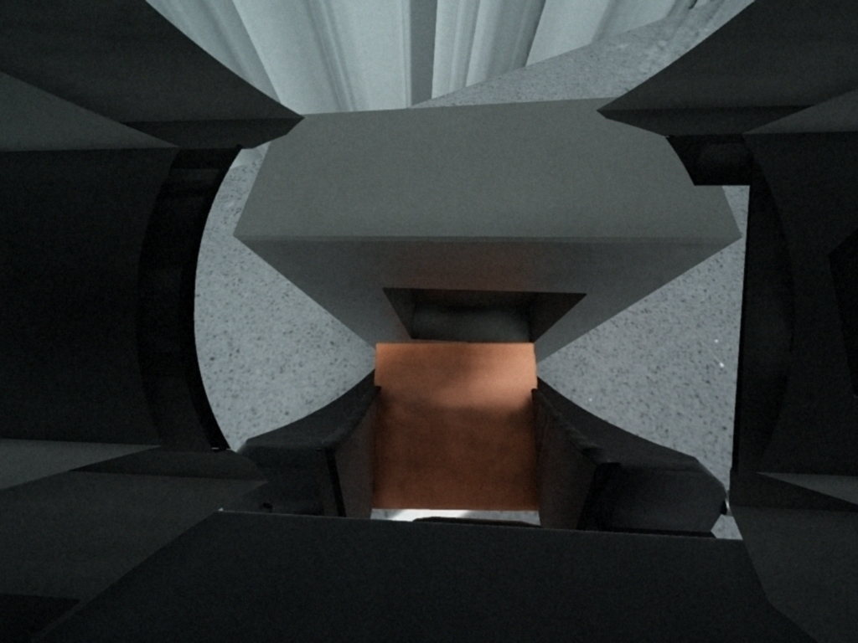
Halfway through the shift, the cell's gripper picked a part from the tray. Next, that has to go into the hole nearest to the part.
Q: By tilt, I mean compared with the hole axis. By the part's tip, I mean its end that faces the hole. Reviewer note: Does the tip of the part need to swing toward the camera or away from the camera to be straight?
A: The tip needs to swing 7.0° away from the camera.
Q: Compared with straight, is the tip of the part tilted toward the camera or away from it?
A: The tip is tilted 7.0° toward the camera.
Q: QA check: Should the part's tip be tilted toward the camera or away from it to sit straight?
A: The tip should be tilted 7.0° away from the camera.
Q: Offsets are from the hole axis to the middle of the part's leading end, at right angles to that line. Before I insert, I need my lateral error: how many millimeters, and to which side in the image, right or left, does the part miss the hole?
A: 10 mm, left
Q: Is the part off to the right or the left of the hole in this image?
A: The left
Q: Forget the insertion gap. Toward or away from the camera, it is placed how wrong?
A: Too far away from the camera
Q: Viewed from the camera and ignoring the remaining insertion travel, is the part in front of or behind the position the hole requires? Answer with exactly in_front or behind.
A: behind
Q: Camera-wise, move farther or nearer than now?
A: Nearer
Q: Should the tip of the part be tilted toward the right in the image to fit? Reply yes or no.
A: yes
